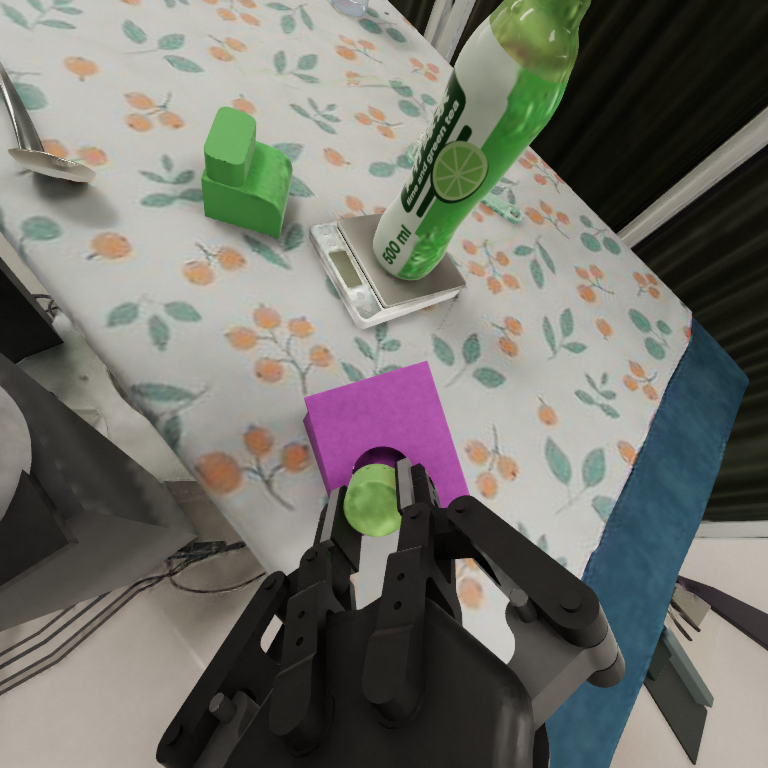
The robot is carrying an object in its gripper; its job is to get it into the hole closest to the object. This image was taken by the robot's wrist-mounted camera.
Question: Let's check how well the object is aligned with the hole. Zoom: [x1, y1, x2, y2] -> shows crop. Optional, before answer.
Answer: [310, 410, 440, 540]
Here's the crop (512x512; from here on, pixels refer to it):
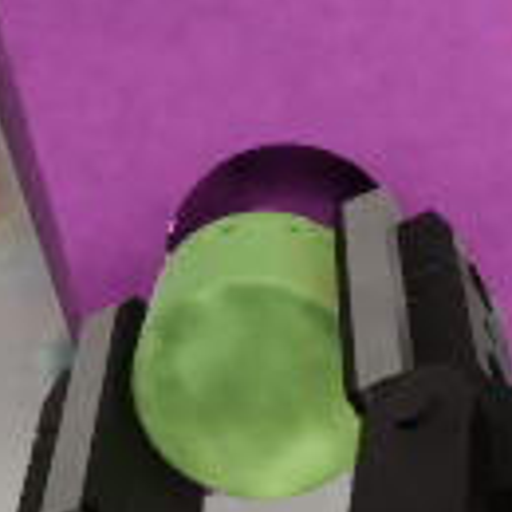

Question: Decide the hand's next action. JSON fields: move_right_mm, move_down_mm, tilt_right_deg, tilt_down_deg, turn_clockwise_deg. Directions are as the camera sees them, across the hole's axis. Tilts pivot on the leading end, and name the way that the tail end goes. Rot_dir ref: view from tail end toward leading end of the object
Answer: {"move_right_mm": 2.4, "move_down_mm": -4.2, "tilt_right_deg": 5, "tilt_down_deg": -18, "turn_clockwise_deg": 0}

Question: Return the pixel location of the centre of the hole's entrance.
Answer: x=286, y=268

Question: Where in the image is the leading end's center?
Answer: x=268, y=319

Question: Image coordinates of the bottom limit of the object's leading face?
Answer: x=271, y=425

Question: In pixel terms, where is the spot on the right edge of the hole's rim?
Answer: x=410, y=268

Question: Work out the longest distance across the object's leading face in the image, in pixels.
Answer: 237 px

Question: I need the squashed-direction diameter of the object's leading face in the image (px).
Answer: 212 px

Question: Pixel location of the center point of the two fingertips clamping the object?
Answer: x=268, y=335

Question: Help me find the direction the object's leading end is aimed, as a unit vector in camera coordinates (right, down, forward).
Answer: [0.08, -0.23, 0.97]

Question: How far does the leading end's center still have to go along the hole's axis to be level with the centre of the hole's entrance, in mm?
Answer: Unclear from nearly end-on: roughly 3 to 24 mm. A look from the side would settle it.

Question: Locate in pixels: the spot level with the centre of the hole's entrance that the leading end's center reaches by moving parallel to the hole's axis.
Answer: x=269, y=299

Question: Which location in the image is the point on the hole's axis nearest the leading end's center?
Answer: x=287, y=286
